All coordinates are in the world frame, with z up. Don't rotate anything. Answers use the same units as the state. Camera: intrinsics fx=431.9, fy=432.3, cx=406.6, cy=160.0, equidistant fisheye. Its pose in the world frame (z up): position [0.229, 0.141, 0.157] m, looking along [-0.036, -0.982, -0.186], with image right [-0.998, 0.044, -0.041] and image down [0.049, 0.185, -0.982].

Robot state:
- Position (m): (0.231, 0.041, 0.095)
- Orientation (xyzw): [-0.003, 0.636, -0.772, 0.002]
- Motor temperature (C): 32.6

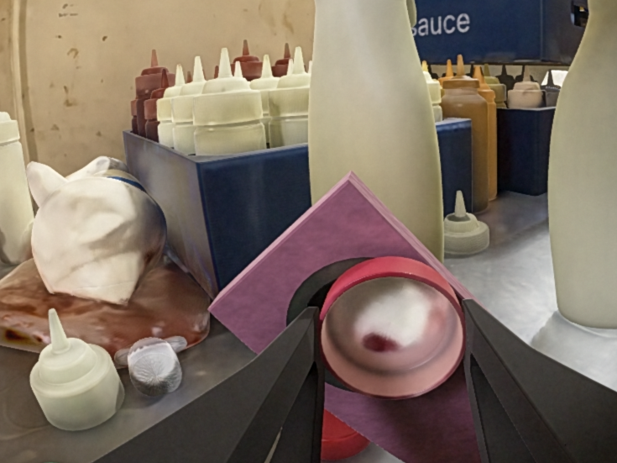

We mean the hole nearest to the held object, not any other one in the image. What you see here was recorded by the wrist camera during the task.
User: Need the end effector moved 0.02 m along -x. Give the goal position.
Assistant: (0.211, 0.041, 0.095)

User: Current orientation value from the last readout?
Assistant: [-0.003, 0.636, -0.772, 0.002]

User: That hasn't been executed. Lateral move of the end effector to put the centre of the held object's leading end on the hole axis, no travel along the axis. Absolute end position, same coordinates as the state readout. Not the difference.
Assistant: (0.238, 0.041, 0.088)
